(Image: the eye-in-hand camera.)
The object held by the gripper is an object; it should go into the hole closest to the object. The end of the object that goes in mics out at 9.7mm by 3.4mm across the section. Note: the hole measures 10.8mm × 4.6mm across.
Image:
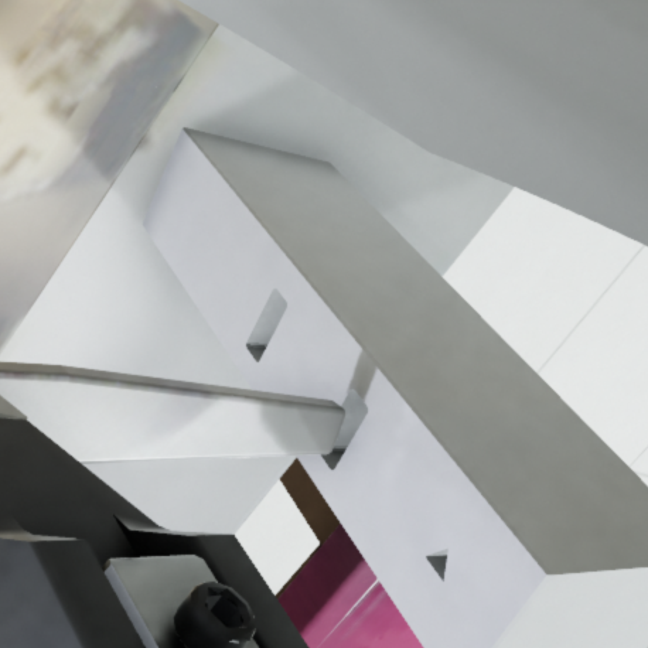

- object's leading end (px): (334, 427)
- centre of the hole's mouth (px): (342, 429)
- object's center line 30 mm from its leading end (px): (129, 417)
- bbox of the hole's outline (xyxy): [316, 386, 369, 472]
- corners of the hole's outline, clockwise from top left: (352, 386), (369, 409), (332, 472), (316, 449)
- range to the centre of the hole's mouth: 13.4 cm
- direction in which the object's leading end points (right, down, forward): [0.81, 0.09, 0.59]
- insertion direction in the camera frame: [0.80, 0.09, 0.59]
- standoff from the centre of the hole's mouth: 1.6 mm
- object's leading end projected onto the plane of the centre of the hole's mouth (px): (343, 427)
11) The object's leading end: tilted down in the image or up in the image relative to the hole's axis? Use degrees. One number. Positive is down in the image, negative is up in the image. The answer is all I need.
0.4
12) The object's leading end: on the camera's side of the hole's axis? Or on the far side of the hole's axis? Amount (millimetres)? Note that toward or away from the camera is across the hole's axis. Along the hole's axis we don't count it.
camera's side, 0.2 mm
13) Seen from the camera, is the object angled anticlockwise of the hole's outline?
Yes
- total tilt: 0.4°
